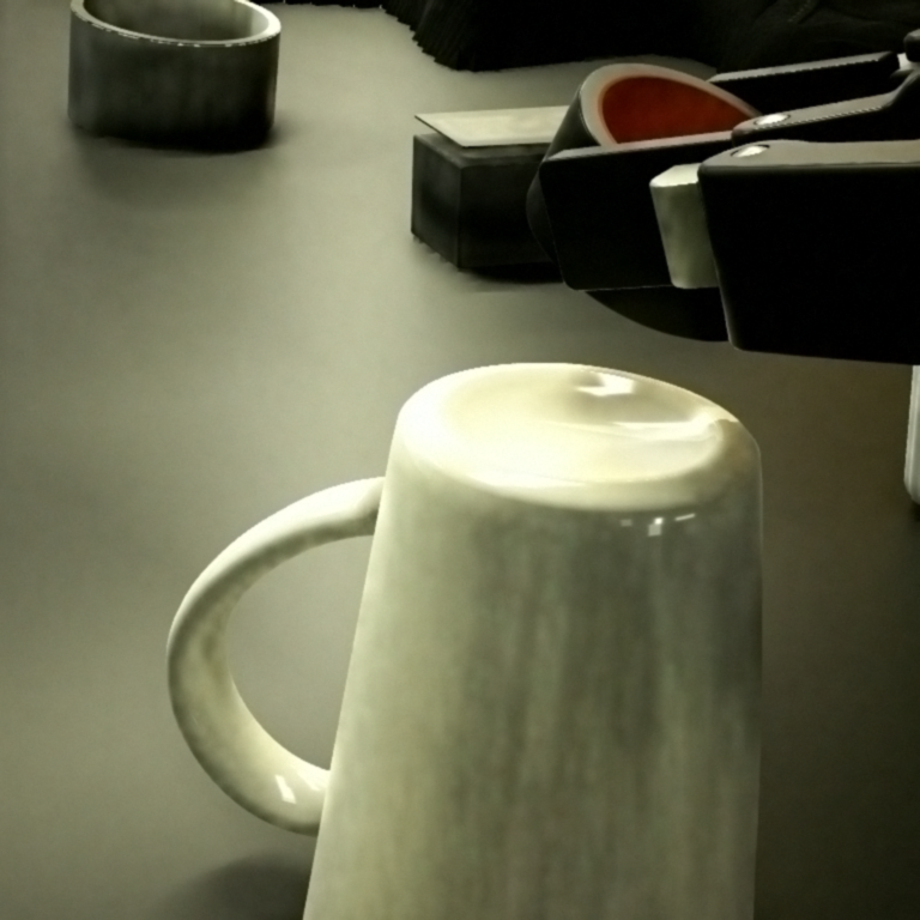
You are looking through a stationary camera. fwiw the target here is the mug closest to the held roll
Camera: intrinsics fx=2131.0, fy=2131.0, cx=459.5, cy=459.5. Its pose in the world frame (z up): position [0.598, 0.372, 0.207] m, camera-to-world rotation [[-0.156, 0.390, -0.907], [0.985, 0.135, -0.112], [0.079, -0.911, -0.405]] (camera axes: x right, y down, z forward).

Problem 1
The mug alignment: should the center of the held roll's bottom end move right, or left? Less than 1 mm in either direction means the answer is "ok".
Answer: Left

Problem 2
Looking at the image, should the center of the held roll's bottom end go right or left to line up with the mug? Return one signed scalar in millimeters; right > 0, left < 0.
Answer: -8.1

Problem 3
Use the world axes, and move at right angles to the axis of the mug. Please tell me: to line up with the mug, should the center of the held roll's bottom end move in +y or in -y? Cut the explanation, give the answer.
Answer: -y

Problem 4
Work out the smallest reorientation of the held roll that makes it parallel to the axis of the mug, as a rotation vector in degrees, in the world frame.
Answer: [21, -12, 0]

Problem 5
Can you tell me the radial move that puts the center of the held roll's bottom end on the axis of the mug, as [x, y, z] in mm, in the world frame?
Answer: [27.8, -6.7, 0.0]

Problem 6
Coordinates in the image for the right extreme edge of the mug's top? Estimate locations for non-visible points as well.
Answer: (746,439)

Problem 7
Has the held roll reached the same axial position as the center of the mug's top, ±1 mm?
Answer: No

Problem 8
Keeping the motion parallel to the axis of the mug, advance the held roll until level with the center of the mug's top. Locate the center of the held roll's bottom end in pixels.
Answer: (634,365)

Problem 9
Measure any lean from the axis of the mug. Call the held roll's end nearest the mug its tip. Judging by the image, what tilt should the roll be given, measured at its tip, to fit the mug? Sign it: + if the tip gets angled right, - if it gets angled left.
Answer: 19.9°

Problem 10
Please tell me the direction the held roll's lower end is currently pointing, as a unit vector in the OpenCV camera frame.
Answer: [-0.39, 0.70, 0.60]

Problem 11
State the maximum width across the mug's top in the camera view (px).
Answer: 327 px

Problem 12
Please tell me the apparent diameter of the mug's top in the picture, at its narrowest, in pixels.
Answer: 126 px

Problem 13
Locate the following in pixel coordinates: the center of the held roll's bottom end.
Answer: (648,251)

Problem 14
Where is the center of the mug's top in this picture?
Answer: (579,420)

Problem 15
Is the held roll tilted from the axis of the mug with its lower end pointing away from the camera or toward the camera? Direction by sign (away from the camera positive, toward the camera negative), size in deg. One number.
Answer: +13.8

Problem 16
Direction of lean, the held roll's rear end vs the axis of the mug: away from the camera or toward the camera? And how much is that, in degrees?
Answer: Toward, 13.8 deg

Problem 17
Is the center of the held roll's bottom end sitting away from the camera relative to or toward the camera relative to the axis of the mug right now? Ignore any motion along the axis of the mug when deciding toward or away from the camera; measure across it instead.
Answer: Away

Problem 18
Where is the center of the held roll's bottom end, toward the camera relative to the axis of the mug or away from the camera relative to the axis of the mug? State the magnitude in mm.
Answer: Away, 27.5 mm

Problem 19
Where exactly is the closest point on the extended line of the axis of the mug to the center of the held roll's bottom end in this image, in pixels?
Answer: (593,299)

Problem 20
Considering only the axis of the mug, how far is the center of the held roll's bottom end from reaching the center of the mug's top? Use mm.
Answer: 21.0 mm
